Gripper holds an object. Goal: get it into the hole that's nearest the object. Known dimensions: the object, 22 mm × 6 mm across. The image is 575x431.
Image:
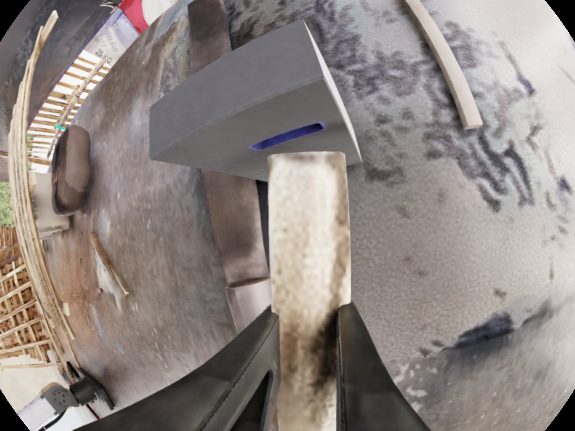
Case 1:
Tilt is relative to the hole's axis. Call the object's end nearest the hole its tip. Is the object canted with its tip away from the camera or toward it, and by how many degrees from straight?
Tip away from the camera, 3°
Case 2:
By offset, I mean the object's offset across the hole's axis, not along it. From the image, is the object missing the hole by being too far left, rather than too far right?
No
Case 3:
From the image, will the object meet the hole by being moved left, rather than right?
Yes
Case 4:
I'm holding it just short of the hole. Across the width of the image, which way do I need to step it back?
To the left.
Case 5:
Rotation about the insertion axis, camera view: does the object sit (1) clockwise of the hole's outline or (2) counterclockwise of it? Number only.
1
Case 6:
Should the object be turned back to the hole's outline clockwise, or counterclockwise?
counterclockwise
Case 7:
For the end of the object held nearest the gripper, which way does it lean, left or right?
left
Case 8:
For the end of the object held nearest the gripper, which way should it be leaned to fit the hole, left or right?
right
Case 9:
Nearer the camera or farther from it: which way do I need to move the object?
Farther from it.
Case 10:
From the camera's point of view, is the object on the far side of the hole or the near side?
The near side
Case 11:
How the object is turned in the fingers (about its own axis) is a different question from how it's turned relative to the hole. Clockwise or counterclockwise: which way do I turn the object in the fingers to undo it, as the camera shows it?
counterclockwise
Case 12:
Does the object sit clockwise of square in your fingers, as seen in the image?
Yes
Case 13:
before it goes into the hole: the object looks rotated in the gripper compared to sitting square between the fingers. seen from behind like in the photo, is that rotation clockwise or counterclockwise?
clockwise
